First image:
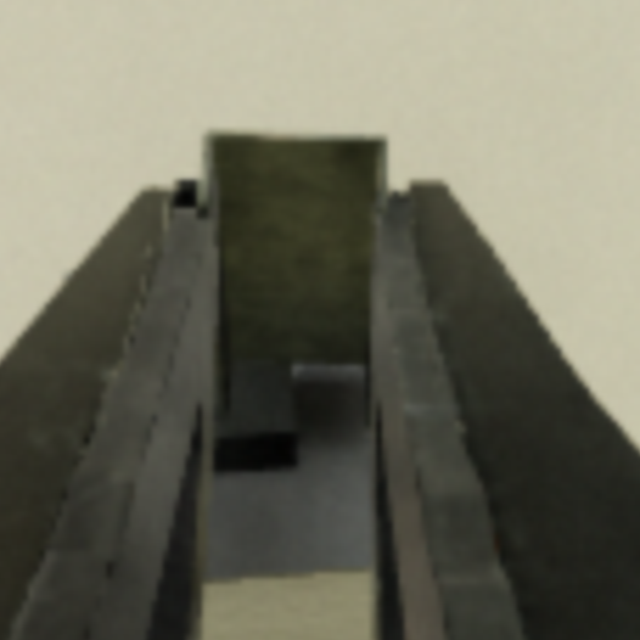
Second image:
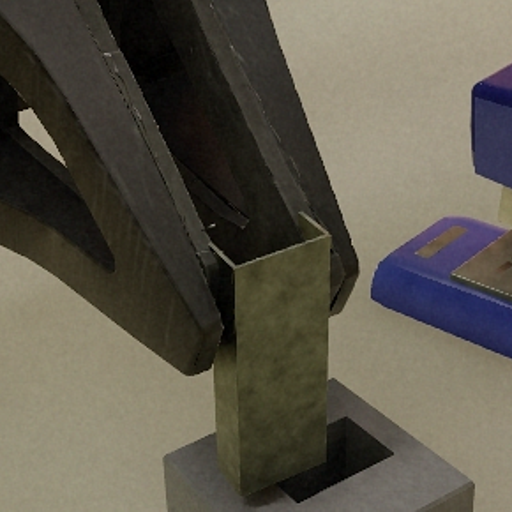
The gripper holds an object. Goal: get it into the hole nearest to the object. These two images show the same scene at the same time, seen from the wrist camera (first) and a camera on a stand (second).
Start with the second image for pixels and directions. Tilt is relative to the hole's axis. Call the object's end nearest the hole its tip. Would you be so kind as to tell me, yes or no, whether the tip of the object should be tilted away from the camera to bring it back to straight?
No
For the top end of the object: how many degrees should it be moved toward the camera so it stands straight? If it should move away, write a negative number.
-5°
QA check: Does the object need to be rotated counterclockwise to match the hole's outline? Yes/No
Yes
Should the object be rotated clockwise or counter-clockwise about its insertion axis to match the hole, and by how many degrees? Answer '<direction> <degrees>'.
counter-clockwise 5
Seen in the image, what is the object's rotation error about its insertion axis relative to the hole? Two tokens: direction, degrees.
clockwise 5
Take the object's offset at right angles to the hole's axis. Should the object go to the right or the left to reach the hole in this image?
The right
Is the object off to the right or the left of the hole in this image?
The left
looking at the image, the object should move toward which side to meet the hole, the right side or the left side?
the right side
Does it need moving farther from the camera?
Yes.
